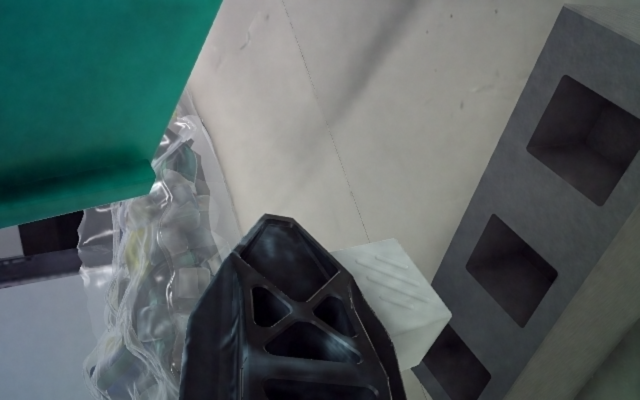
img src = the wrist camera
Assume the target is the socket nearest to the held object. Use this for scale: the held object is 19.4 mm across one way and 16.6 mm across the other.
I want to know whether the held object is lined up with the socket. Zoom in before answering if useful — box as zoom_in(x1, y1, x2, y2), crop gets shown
zoom_in(310, 70, 640, 400)
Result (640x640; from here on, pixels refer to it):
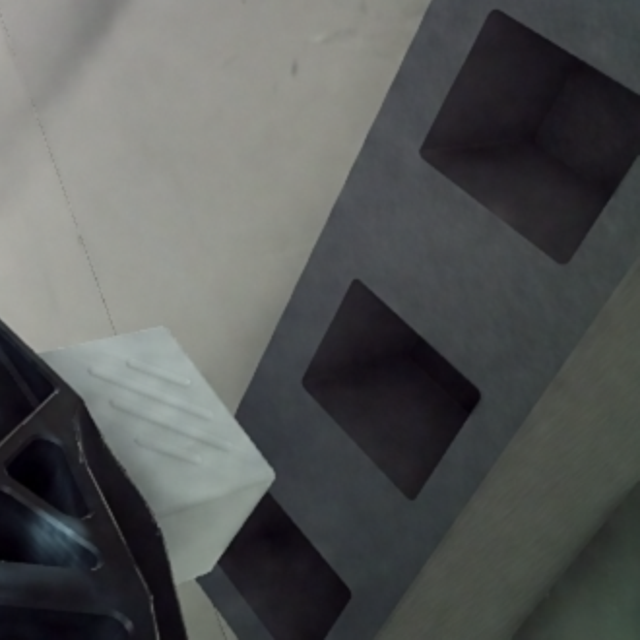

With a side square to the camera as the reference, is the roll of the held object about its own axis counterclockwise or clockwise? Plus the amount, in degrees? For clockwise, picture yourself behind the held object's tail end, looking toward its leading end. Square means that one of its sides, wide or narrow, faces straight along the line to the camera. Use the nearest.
28 degrees counterclockwise

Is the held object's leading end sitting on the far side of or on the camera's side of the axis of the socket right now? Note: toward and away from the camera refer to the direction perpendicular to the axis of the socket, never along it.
Camera's side

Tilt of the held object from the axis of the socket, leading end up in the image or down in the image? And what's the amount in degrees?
1 degree up

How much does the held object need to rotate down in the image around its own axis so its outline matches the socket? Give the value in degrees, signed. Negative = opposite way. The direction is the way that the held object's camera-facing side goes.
-6

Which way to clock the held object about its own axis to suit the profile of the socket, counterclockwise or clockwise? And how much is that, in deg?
6 degrees counterclockwise

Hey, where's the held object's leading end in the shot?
[189, 447]

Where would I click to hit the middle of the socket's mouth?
[383, 388]

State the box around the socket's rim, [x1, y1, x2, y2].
[299, 275, 483, 503]

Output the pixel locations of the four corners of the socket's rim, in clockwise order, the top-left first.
[354, 275], [483, 393], [412, 503], [299, 383]

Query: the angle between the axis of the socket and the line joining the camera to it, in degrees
43

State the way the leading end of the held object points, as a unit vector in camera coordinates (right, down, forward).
[0.85, -0.13, 0.51]

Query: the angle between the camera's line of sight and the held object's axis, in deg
53

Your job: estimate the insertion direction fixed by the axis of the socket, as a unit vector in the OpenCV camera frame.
[0.85, -0.13, 0.51]

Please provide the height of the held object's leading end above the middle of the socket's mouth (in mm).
33.9

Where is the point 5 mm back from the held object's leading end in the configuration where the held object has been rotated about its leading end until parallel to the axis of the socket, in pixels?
[149, 458]

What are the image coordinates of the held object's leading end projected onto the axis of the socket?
[159, 449]

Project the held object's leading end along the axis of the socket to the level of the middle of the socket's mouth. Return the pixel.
[416, 384]
